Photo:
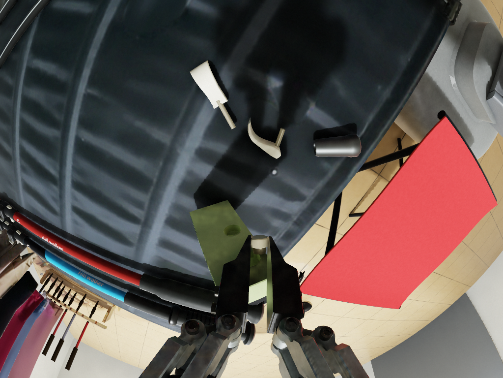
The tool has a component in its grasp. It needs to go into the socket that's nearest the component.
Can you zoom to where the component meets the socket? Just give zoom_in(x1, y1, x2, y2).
zoom_in(200, 210, 300, 310)
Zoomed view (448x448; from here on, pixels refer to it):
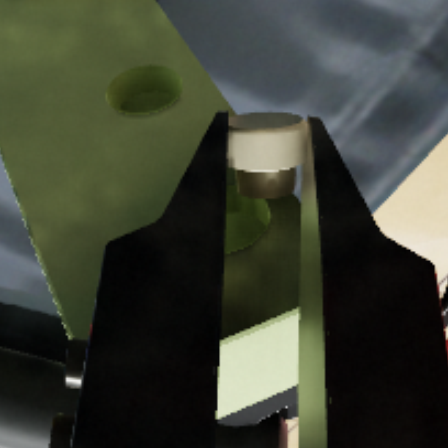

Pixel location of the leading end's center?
(266, 190)

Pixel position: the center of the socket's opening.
(223, 218)

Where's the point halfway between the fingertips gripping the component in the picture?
(265, 115)

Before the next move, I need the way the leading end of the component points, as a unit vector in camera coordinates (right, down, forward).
[0.04, 1.00, 0.00]

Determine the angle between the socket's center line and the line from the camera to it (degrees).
44 deg

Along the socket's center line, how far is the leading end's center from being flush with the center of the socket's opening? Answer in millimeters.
5.6 mm

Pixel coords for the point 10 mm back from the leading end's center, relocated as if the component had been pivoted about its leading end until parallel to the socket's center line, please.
(259, 137)

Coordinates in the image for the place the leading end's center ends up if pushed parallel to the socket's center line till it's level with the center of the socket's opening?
(269, 217)

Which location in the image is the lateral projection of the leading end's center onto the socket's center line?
(218, 191)

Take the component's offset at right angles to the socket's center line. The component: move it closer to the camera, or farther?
Farther

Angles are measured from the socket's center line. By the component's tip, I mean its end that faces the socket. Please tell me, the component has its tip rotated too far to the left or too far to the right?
Too far to the left.

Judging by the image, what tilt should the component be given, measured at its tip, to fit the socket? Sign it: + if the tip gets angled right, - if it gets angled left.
6°

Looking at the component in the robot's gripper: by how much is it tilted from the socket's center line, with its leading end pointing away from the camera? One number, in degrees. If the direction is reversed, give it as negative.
-28
